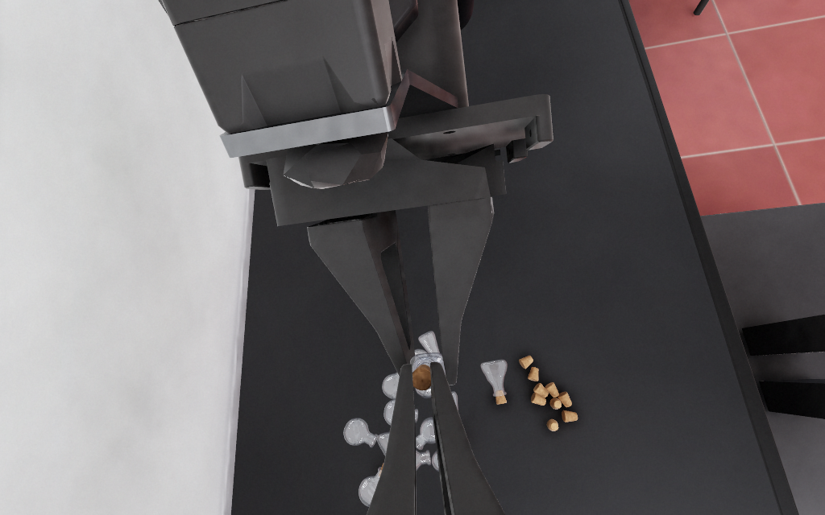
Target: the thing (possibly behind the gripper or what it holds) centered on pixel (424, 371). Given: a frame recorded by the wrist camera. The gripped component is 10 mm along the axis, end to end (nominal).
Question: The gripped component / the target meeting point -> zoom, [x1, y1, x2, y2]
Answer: [370, 320, 470, 420]
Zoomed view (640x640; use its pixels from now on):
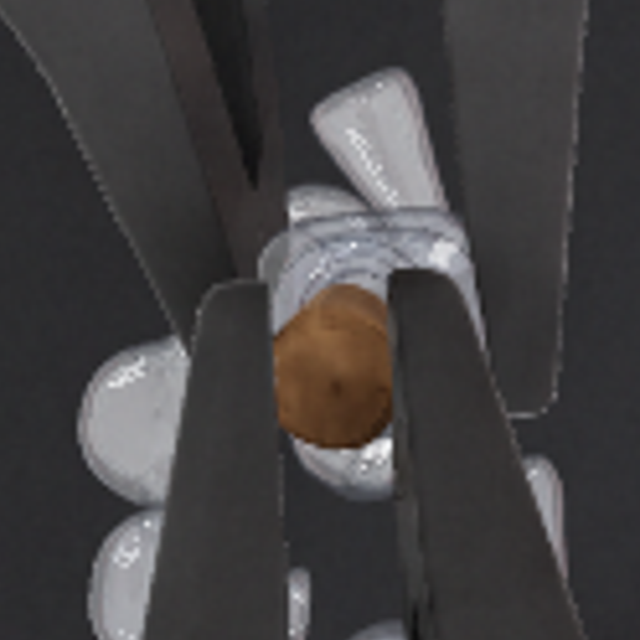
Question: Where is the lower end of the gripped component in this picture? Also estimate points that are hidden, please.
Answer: [350, 323]
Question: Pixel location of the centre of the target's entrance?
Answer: [350, 328]
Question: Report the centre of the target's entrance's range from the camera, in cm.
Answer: 14.9 cm
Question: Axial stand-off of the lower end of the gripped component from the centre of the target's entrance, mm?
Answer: Unclear from nearly end-on: probably 0 to 8 mm. A side view would settle it.
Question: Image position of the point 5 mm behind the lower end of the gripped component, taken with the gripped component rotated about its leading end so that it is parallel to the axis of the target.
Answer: [338, 323]
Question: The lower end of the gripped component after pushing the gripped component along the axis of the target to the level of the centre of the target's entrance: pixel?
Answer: [360, 323]
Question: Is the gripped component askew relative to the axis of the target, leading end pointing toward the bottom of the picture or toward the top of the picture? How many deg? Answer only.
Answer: Up, 21°
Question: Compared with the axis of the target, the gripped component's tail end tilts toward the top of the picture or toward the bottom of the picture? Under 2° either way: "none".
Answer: Down
